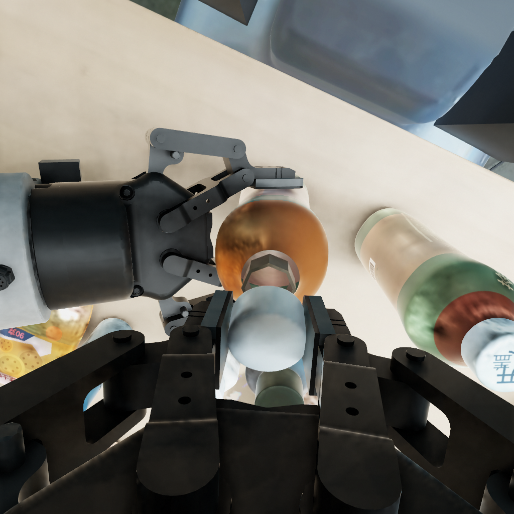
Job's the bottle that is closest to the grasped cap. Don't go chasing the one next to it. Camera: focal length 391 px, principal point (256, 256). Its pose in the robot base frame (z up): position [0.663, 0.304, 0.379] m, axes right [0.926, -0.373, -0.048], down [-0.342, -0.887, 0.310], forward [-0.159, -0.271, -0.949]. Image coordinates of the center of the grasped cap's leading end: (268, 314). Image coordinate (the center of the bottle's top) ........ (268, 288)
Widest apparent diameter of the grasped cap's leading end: 73 px
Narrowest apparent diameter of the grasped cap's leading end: 58 px
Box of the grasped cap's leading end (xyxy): [231, 284, 304, 342]
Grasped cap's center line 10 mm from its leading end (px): (267, 331)
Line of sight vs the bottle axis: 23°
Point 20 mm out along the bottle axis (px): (267, 308)
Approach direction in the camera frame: [0.05, -0.31, 0.95]
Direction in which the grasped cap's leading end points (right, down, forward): [0.04, -0.50, 0.86]
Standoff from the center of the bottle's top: 19 mm
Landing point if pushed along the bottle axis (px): (268, 296)
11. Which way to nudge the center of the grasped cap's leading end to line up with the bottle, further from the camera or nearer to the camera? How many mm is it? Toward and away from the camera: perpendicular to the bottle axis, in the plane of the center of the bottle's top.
Nearer, 3 mm
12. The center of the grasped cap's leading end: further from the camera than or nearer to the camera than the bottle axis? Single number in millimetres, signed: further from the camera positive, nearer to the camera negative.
3
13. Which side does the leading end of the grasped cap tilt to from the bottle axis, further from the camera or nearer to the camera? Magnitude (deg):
Nearer, 12°
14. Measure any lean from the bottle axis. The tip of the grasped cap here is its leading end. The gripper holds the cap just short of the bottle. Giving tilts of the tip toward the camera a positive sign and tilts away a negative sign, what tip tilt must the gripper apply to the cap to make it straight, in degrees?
-12°
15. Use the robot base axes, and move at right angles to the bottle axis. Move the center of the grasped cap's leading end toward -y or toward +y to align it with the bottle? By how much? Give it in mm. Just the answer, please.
+y, 3 mm
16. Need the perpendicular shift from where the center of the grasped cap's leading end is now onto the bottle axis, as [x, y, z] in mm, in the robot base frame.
[1.1, 3.3, 0.0]
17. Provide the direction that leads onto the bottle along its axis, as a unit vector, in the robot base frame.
[0.00, 0.00, -1.00]
